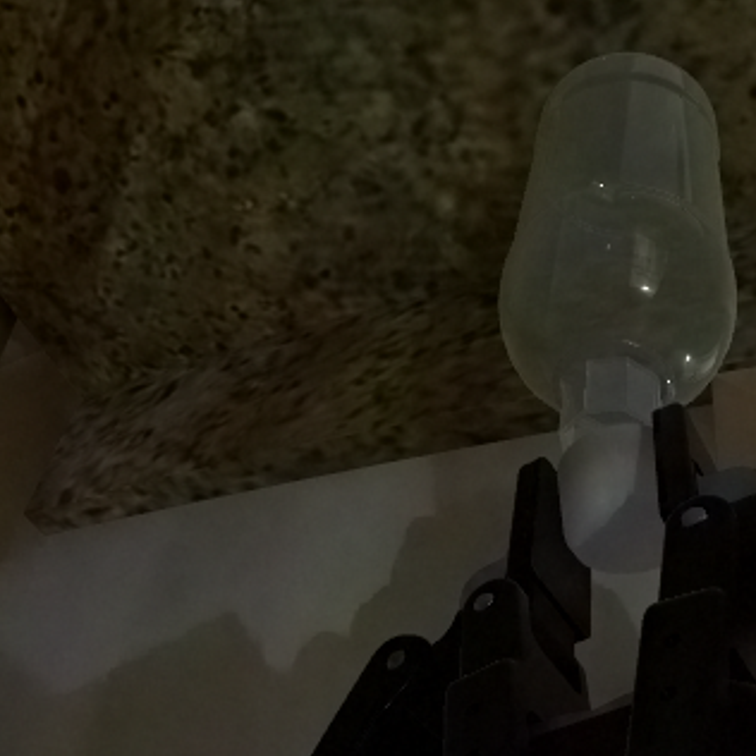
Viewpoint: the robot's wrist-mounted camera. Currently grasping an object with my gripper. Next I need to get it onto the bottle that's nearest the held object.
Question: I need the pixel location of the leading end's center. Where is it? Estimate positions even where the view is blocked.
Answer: (621, 469)
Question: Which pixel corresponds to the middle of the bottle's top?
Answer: (610, 443)
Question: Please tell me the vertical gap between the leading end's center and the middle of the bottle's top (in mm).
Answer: 2.6
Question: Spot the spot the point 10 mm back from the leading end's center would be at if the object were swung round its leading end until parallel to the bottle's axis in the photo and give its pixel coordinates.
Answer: (620, 504)
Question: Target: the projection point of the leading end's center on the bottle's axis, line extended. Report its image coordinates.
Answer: (610, 452)
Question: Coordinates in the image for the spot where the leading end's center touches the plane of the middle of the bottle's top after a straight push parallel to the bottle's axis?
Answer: (622, 460)
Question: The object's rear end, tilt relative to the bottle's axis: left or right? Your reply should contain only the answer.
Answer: Right
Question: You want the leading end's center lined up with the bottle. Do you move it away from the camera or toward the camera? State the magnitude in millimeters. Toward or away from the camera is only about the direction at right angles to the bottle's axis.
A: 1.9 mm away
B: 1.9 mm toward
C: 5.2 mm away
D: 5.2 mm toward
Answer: D
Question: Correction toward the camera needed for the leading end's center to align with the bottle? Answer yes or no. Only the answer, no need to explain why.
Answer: Yes
